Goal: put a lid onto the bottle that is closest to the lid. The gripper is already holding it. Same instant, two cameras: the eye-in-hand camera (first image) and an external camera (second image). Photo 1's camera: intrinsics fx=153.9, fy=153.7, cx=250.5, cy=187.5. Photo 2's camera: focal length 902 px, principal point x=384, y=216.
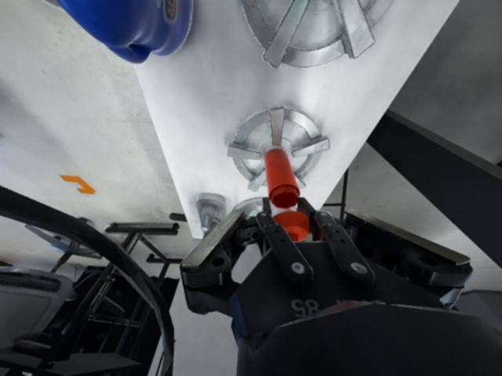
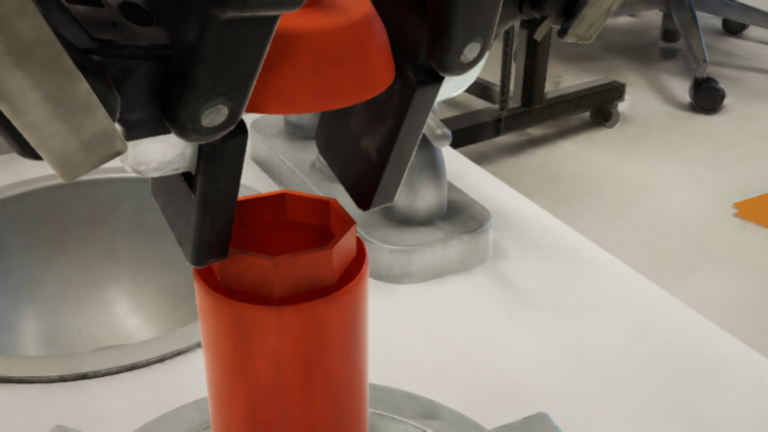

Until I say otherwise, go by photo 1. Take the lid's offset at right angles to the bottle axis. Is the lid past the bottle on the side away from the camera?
No

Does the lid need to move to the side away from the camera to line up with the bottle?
Yes

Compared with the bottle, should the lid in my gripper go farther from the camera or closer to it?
It should go farther from the camera.
